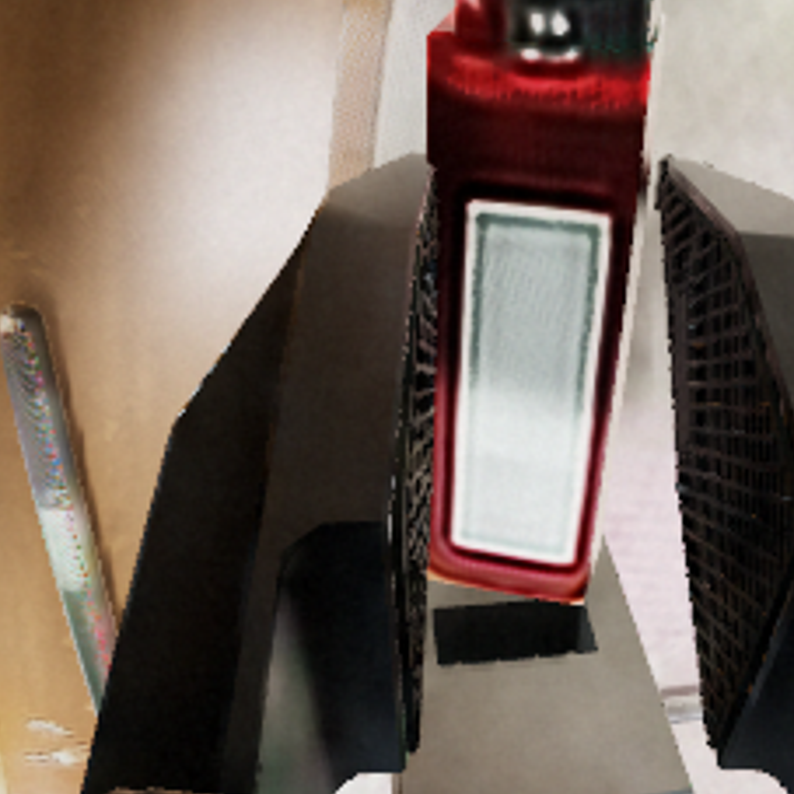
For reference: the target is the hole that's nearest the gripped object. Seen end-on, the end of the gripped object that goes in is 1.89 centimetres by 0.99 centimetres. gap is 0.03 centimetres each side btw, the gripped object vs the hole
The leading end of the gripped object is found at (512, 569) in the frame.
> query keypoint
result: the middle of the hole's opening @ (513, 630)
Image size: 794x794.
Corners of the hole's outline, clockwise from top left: (429, 608), (582, 594), (600, 651), (437, 667)
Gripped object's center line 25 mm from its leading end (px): (522, 406)
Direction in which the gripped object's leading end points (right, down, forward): [0.00, 0.90, 0.44]
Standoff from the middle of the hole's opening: 10.8 mm
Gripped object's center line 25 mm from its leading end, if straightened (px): (520, 391)
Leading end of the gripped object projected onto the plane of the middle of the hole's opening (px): (508, 633)

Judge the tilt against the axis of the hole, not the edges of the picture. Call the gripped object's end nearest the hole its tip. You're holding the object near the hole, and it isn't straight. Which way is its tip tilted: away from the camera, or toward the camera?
away

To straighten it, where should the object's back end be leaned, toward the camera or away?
It should be leaned away from the camera.

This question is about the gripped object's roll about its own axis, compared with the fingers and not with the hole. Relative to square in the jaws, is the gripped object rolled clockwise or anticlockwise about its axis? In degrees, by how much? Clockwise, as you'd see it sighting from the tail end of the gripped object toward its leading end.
14.6° clockwise

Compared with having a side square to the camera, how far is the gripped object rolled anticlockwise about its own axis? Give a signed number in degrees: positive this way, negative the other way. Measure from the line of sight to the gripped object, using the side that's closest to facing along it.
-11.1

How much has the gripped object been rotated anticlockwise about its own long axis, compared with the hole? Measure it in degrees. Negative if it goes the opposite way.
-22.6

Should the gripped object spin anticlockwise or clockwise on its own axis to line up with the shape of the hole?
Anticlockwise

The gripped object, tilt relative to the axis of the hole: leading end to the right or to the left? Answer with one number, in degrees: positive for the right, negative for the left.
-0.8
